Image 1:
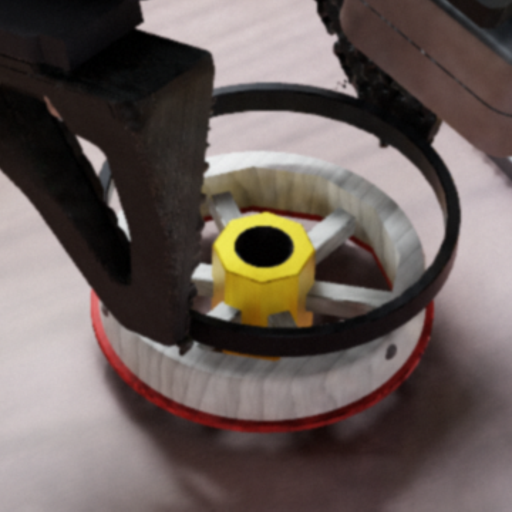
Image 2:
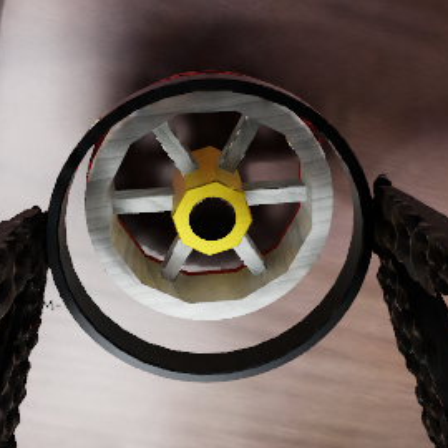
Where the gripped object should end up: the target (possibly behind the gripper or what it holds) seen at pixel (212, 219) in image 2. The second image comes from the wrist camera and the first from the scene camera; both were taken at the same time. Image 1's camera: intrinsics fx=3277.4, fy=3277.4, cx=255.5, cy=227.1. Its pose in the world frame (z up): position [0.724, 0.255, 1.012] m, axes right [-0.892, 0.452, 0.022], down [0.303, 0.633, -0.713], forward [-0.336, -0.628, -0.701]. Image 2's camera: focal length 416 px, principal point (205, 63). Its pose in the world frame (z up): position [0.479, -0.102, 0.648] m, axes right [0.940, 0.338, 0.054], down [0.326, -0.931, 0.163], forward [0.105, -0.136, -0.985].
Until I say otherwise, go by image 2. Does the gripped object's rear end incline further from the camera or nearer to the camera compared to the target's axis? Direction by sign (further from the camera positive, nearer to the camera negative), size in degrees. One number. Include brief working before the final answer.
Leading end at (211, 225)
10 mm back along its center line: (213, 251)
If it were straight, that would be at (214, 251)
The difference has a component of 0.4 px nearer to the camera
At about 4.36 px/mm, that's 0.4 / 4.36 = 0.1 mm
Its rear end leans asin(0.1 / 10) = 1° that way, so its leading end points further from the camera
Final answer: -1

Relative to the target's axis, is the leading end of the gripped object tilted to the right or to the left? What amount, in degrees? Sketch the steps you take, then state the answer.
Leading end at (211, 225)
10 mm back along its center line: (213, 251)
If it were straight, that would be at (214, 251)
The difference has a component of 0.6 px to the left
At about 4.8 px/mm, that's 0.6 / 4.8 = 0.1 mm
Its rear end leans asin(0.1 / 10) = 1° that way, so its leading end points to the right
Final answer: Right, 1 degree

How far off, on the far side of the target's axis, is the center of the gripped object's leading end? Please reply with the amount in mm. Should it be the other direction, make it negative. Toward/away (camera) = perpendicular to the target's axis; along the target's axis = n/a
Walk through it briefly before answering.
Image 2: leading end at (211, 225), target at (212, 219)
Image 1: leading end at (276, 225), target at (263, 246)
Let g be the gap along the axis, d the offset away from image 2's camera, and s the offset to the right in image 2
s ≈ -0.5 mm
In image 2 it looks 1.2 mm out along the axis: 0.5 g + 0.86 d = 1.2
In image 1 it looks 2.5 mm across the axis (right is positive): -0.82 d - 0.57 s = 2.5
Solving: g = 7.0 mm, d = -2.7 mm
Final answer: -2.7
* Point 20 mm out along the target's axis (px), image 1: (265, 173)
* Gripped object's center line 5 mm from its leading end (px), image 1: (277, 207)
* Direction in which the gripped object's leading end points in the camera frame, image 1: [-0.04, 0.72, 0.70]
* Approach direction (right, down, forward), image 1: [-0.02, 0.71, 0.70]
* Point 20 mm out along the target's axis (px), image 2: (219, 272)
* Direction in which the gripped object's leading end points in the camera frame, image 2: [-0.04, -0.16, 0.99]
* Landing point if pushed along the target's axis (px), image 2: (209, 210)
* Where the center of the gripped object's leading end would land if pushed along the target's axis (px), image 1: (275, 250)
